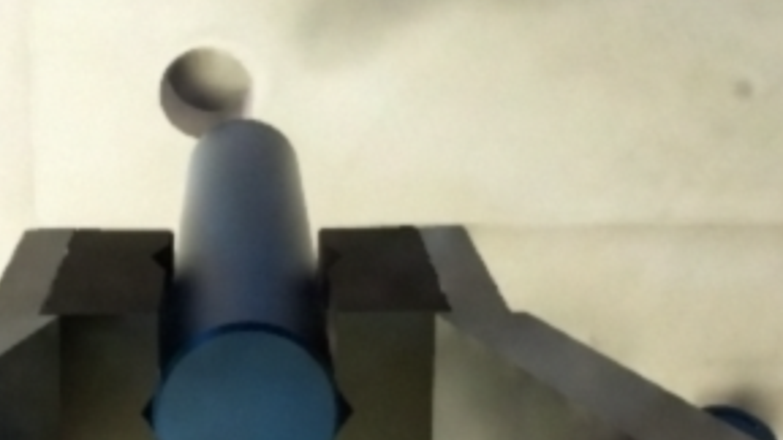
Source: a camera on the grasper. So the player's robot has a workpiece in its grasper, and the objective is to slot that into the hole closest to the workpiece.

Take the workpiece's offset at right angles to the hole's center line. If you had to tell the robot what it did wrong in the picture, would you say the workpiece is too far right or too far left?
I'd say it's too far right.
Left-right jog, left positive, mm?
6.7 mm
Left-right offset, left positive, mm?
-6.7 mm
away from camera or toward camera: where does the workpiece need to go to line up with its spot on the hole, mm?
away from camera, 0.9 mm
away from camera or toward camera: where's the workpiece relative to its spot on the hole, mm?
toward camera, 0.9 mm
